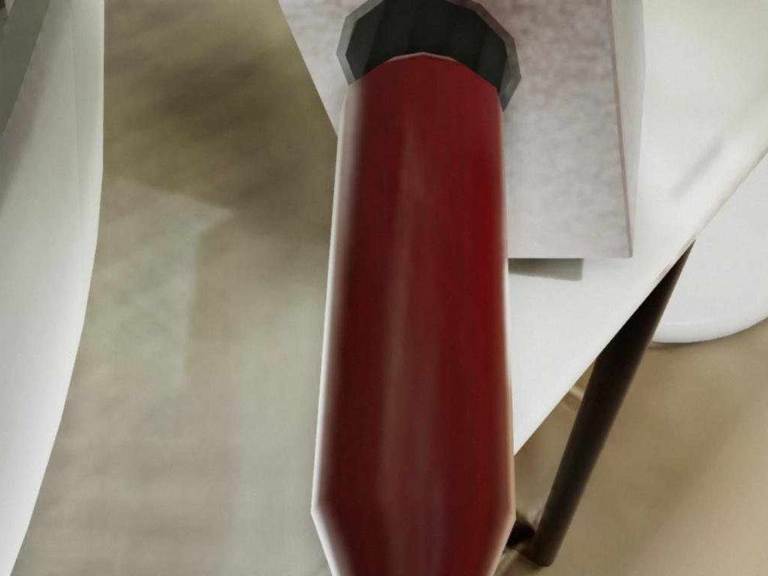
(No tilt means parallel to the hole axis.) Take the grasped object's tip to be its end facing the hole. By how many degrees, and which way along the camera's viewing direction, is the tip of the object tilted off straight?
5.8° toward the camera
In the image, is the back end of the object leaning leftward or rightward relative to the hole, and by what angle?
Rightward, 11.0°
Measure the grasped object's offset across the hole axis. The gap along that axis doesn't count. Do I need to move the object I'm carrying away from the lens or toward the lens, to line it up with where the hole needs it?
I need to move it toward the lens.
